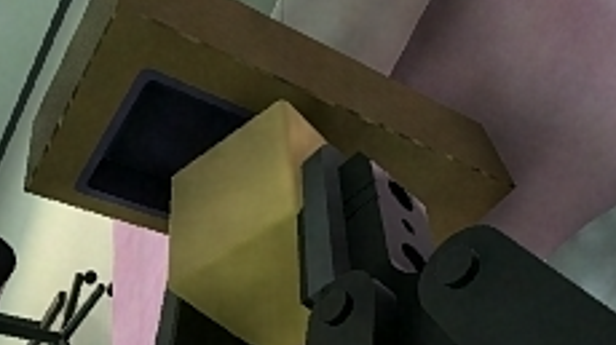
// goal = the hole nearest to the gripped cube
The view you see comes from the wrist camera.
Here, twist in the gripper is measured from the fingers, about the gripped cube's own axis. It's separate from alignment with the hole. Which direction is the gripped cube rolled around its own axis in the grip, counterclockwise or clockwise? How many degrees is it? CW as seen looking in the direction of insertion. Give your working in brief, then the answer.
Across its leading end, its midline runs from (220, 216) to (330, 142)
Square in the fingers, that would run from (226, 220) to (324, 137)
So it's rolled about 7° clockwise
Answer: 7° clockwise
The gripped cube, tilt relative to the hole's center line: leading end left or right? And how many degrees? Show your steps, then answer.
Leading end at (273, 181)
30 mm back along its center line: (281, 282)
If it were straight, that would be at (295, 287)
The difference has a component of 14.2 px left
At about 5.28 px/mm, that's 14.2 / 5.28 = 2.7 mm
Its rear end leans asin(2.7 / 30) = 5° that way, so its leading end points right
Answer: 5° right
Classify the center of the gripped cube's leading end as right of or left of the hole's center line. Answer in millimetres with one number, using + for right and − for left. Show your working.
Leading end at (273, 181), hole at (185, 161)
Gap along the axis ≈ 6.2 mm
Pushed straight in, it lands at (269, 162)
Its miss has a component of 82.1 px right
Scale that way ≈ 4.5 px/mm
Offset = 82.1 / 4.5 = 18.2 mm
Answer: 18.2
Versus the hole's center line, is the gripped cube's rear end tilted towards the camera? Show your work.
If it were straight, the gripped cube would be seen about 44° from end-on
It's seen about 40° from end-on
Its rear end leans 44 - 40 = 4° towards the camera, so its leading end points away from the camera
Answer: yes
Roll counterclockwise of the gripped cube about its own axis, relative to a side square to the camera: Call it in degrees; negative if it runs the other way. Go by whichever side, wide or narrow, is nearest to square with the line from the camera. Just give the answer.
36
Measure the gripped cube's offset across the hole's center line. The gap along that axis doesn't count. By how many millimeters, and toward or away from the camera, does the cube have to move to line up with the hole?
3.9 mm toward the camera.
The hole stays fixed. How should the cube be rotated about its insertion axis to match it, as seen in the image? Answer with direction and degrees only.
counterclockwise 18 degrees
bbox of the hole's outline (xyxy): [84, 77, 288, 228]
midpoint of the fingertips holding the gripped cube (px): (279, 256)
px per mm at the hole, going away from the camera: 3.5
